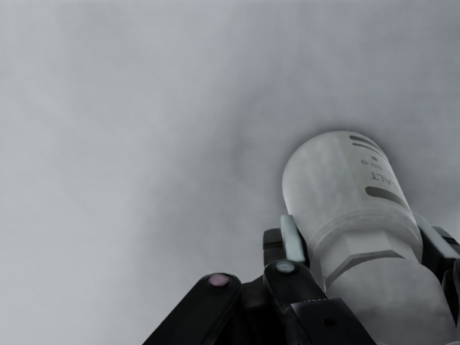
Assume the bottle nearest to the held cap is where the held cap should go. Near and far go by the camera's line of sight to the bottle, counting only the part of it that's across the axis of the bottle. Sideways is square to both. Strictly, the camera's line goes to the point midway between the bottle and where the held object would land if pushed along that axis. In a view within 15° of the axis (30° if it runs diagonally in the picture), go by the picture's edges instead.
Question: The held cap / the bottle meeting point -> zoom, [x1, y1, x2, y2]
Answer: [290, 175, 460, 345]
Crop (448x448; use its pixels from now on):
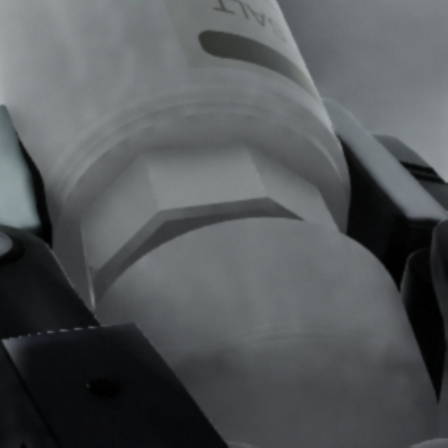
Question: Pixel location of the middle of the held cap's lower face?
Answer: [240, 350]
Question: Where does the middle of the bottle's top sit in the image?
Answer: [221, 302]
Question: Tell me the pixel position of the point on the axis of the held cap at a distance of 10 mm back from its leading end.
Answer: [268, 424]
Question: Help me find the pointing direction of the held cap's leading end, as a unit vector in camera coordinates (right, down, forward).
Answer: [0.03, -0.44, 0.90]
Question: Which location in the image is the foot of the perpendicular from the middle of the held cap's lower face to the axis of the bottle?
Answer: [232, 334]
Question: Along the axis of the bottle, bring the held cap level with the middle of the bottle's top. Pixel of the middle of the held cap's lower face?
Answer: [229, 317]
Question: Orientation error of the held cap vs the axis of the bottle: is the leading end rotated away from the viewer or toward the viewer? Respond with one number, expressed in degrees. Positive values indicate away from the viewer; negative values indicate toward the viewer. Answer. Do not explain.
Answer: 1
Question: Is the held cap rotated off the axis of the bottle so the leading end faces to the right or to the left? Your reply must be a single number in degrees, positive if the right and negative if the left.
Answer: -2
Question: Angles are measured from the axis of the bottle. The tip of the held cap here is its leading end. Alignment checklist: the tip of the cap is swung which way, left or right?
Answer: left
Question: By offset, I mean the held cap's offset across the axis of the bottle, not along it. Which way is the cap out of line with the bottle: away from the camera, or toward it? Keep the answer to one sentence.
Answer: It is out of line away from the camera.
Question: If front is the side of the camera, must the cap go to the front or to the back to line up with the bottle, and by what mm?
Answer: To the front, 2.4 mm.
